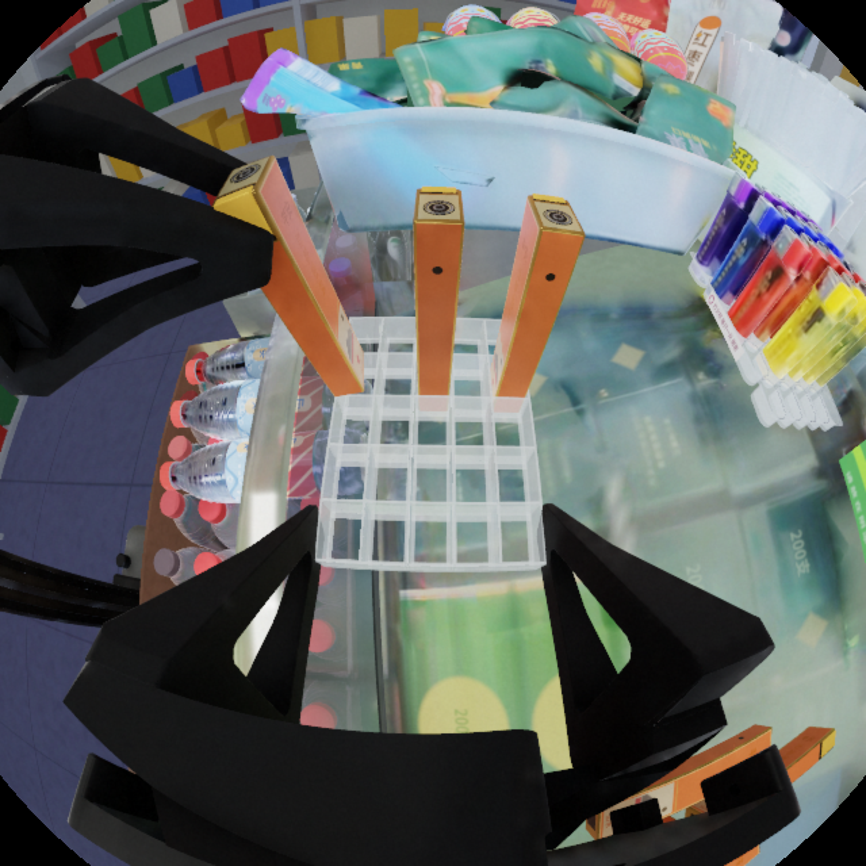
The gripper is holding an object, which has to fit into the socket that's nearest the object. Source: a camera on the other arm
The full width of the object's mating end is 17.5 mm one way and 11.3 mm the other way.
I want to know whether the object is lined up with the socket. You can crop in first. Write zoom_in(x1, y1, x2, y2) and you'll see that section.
zoom_in(230, 200, 490, 460)
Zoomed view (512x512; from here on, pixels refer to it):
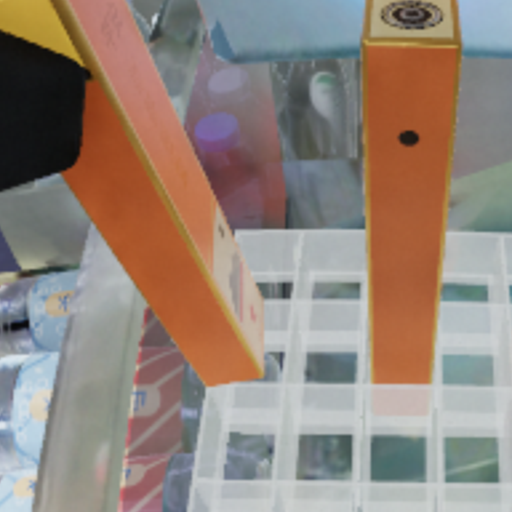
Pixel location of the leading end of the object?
[235, 343]
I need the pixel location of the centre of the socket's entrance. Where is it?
[251, 341]
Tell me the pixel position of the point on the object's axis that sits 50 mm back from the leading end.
[126, 149]
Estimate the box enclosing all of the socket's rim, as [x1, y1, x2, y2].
[211, 302, 290, 382]
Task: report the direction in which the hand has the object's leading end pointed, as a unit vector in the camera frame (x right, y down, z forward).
[0.11, 0.39, 0.91]
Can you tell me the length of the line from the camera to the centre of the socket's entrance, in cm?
14.2 cm
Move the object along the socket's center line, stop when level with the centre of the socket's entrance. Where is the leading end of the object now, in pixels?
[238, 352]
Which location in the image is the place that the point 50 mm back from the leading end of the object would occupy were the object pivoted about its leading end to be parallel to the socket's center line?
[176, 124]
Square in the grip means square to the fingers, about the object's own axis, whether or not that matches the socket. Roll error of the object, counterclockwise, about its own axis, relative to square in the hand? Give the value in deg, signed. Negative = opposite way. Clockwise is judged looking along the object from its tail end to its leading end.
1
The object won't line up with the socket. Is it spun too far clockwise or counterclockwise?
It's spun 7° too far counterclockwise.
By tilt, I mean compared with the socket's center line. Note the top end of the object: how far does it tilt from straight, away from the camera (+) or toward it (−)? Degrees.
-2°
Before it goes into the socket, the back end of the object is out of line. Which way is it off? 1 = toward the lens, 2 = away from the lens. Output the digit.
1
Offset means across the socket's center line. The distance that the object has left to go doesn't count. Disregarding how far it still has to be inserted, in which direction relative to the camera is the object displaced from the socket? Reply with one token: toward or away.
toward
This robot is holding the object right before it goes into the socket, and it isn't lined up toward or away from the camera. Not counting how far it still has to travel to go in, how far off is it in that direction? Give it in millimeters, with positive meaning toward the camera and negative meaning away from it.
+2 mm
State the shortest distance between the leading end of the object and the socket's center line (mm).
4 mm
